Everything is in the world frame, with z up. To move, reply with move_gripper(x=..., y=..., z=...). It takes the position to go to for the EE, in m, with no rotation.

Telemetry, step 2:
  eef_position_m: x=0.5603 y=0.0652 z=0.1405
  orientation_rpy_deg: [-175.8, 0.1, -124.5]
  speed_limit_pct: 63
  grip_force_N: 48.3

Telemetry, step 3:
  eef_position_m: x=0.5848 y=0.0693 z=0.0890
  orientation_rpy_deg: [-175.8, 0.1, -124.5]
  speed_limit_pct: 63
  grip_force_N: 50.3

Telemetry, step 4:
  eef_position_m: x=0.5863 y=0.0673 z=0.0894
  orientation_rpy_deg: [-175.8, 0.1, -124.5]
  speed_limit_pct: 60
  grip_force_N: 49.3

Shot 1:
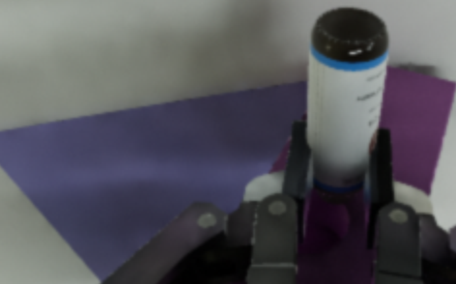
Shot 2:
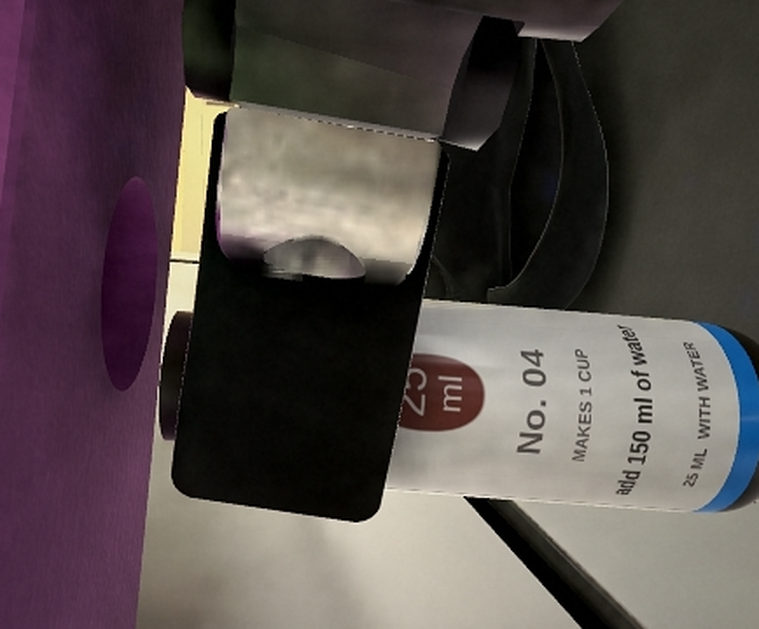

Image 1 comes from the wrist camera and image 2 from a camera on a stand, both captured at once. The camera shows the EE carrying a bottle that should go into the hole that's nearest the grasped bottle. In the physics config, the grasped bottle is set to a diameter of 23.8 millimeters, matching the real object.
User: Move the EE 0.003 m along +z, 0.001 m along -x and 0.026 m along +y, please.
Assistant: move_gripper(x=0.5853, y=0.0933, z=0.0924)
